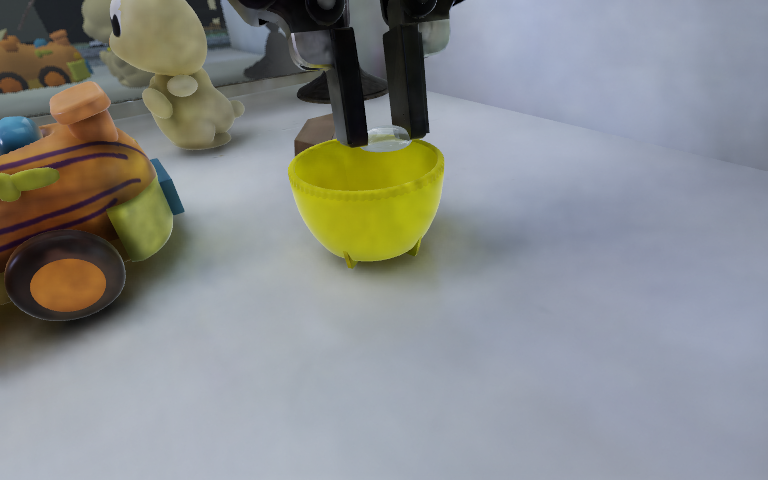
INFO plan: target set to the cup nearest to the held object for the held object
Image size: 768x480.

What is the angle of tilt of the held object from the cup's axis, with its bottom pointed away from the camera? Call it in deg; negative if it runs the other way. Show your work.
Bottom at (385, 146)
10 mm back along its center line: (383, 119)
If it were straight, that would be at (384, 119)
The difference has a component of 0.9 px further from the camera
At about 0.81 px/mm, that's 0.9 / 0.81 = 1.1 mm
Its tail end leans asin(1.1 / 10) = 6° that way, so its bottom points nearer to the camera
Answer: -6
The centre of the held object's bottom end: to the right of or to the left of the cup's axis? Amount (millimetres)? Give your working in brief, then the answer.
Bottom at (385, 146), cup at (365, 158)
Gap along the axis ≈ 3.6 mm
Pushed straight in, it lands at (386, 155)
Its miss has a component of 20.5 px to the right
Scale that way ≈ 2.67 px/mm
Offset = 20.5 / 2.67 = 7.7 mm
Answer: Right, 7.7 mm
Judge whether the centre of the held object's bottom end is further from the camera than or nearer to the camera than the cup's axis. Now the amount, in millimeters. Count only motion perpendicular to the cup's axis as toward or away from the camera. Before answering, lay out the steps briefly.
Bottom at (385, 146), cup at (365, 158)
Gap along the axis ≈ 3.6 mm
Pushed straight in, it lands at (386, 155)
Its miss has a component of 1.3 px further from the camera
Scale that way ≈ 0.99 px/mm
Offset = 1.3 / 0.99 = 1.3 mm
Answer: Further, 1.3 mm
